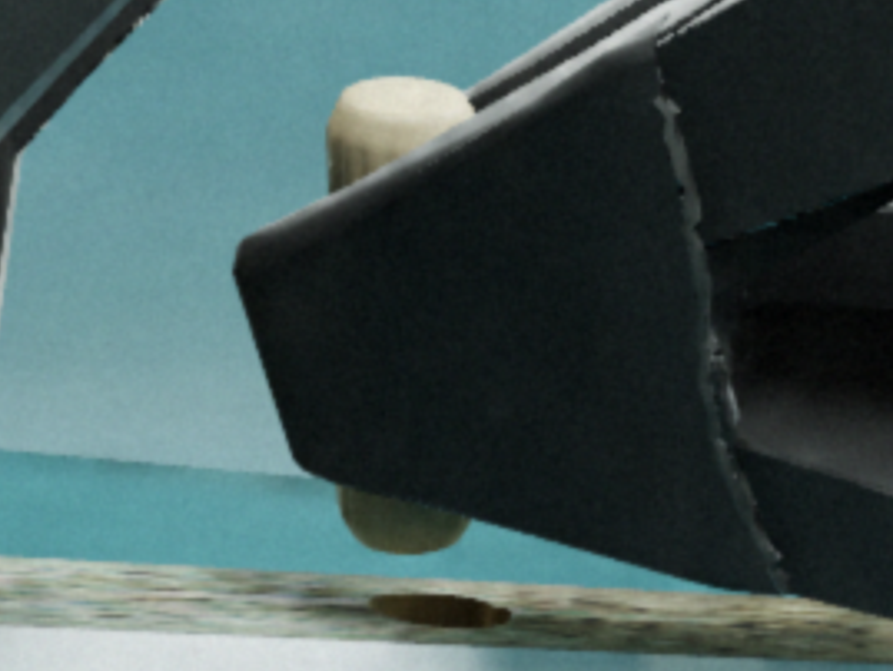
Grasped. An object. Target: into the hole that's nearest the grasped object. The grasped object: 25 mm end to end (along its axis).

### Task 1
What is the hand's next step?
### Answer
Swing the object's top 3 degrees to the right and 16 degrees further from the camera, pivoting on its leading end. Shift the object 2.0 mm to the right. Then slide it straight in.
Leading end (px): (408, 532)
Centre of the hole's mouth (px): (440, 609)
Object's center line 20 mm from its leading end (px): (404, 184)
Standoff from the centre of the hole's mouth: 4.3 mm
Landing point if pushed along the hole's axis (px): (404, 606)
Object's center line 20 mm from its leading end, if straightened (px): (426, 165)
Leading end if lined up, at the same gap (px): (444, 536)
